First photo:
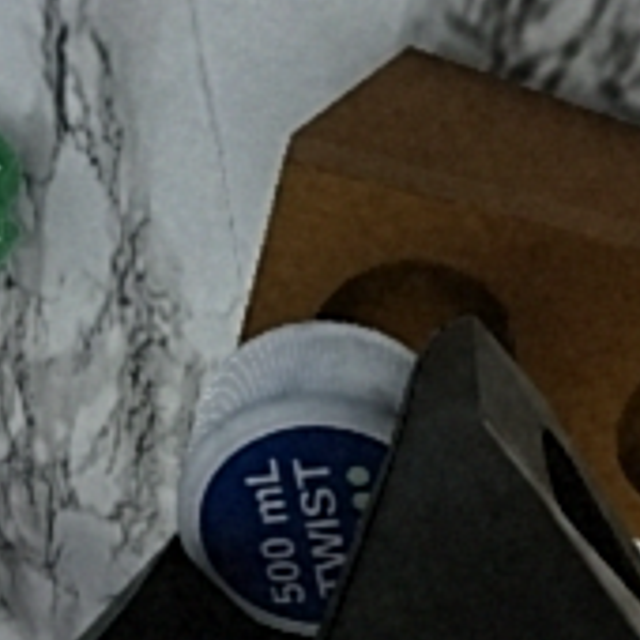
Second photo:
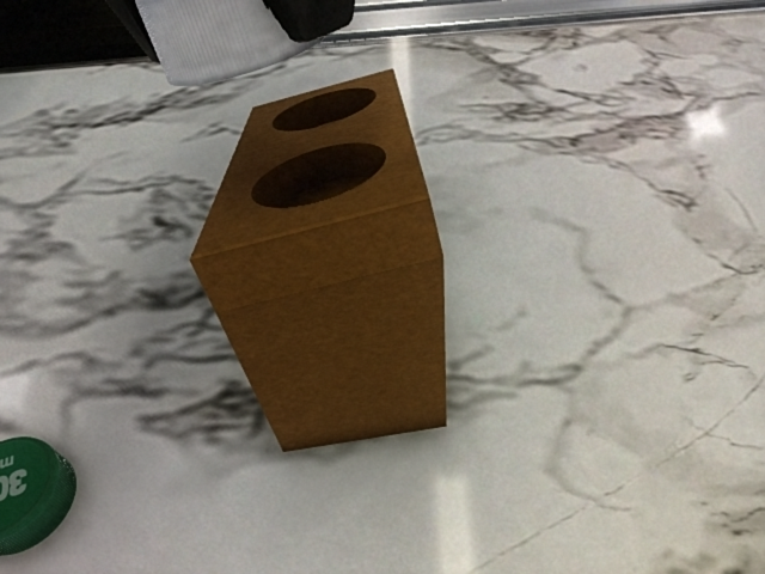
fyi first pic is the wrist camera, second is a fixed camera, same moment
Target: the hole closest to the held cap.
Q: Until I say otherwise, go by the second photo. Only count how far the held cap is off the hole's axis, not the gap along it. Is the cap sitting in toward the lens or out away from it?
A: in
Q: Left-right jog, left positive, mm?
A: -6 mm
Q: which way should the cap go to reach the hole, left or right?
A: right
